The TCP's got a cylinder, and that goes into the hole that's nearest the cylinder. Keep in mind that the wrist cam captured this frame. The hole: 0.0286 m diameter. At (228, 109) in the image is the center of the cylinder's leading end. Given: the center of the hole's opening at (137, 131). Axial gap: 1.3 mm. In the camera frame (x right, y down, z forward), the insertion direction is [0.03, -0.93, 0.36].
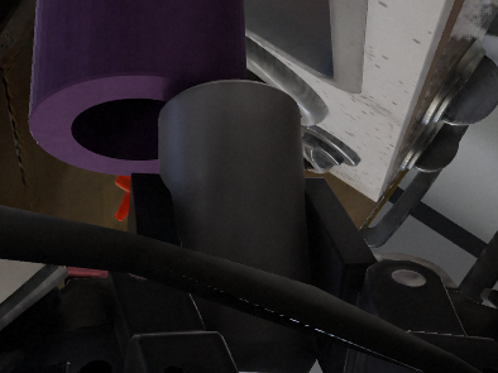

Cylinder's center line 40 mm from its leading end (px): (235, 304)
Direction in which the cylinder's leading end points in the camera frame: [0.02, -0.94, 0.35]
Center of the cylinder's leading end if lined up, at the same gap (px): (137, 137)
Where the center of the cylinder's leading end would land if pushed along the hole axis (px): (228, 103)

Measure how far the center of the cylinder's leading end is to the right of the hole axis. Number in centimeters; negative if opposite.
+1.86

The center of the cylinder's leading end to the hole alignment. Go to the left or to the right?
Left

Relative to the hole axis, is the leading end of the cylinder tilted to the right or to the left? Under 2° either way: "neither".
neither

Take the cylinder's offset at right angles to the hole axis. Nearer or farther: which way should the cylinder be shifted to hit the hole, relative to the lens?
Farther

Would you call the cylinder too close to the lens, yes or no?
Yes

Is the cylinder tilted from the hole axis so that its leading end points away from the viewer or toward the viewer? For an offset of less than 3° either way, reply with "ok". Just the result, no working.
ok

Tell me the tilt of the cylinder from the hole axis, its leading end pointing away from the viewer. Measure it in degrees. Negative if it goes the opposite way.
-1
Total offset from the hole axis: 2.18 cm
